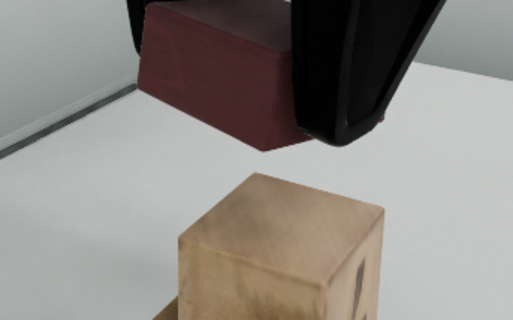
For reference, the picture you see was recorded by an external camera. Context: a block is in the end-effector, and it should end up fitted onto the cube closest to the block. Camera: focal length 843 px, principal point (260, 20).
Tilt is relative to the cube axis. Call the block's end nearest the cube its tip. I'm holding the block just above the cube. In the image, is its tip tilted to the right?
No
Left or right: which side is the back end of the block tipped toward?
Right
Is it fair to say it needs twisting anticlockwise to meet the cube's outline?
Yes
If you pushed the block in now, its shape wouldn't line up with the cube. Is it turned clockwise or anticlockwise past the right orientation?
It's turned clockwise past it.
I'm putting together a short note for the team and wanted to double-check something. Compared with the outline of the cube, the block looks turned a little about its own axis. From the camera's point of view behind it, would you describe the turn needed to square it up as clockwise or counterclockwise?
Counterclockwise
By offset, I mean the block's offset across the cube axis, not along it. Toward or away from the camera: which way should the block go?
Away from the camera
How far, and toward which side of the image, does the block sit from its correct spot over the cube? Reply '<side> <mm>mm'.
left 4.7mm
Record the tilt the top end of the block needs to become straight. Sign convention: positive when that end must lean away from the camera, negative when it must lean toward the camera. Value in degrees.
-4°
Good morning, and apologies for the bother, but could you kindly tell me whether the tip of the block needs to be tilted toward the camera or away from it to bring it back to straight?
Away
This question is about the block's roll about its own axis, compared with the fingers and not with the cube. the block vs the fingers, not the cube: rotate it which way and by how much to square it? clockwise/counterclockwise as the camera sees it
counterclockwise, 2°
